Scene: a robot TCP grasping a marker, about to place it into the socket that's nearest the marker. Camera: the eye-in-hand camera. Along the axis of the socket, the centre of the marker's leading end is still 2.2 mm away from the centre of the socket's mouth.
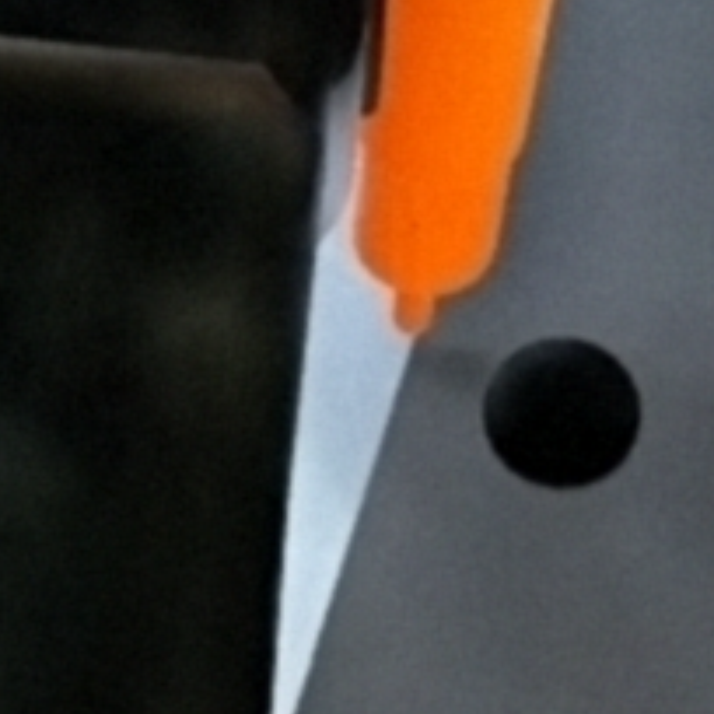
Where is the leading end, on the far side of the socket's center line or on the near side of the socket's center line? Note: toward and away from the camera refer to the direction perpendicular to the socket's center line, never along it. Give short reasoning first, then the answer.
Leading end at (410, 325), socket at (561, 412)
Gap along the axis ≈ 2.2 mm
Pushed straight in, it lands at (411, 338)
Its miss has a component of 80.4 px to the far side
Scale that way ≈ 16.09 px/mm
Offset = 80.4 / 16.09 = 5.0 mm
=> Far side
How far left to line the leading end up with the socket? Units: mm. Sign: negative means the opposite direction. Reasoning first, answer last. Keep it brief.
Leading end at (410, 325), socket at (561, 412)
Gap along the axis ≈ 2.2 mm
Pushed straight in, it lands at (411, 338)
Its miss has a component of 146.3 px left
Scale that way ≈ 16.92 px/mm
Offset = 146.3 / 16.92 = 8.6 mm
=> -8.6
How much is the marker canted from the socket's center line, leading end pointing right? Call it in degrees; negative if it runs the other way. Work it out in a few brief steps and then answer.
Leading end at (410, 325)
20 mm back along its center line: (440, 122)
If it were straight, that would be at (393, 194)
The difference has a component of 49.2 px right
At about 19.22 px/mm, that's 49.2 / 19.22 = 2.6 mm
Its tail end leans asin(2.6 / 20) = 7° that way, so its leading end points left
=> -7
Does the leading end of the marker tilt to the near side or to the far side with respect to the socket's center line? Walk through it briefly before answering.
If it were straight, the marker would be seen about 20° from end-on
It's seen about 33° from end-on
Its tail end leans 33 - 20 = 13° to the far side, so its leading end points to the near side
=> Near side
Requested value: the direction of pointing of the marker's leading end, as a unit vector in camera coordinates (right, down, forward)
[-0.08, 0.59, 0.80]
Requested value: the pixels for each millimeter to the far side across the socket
16.3
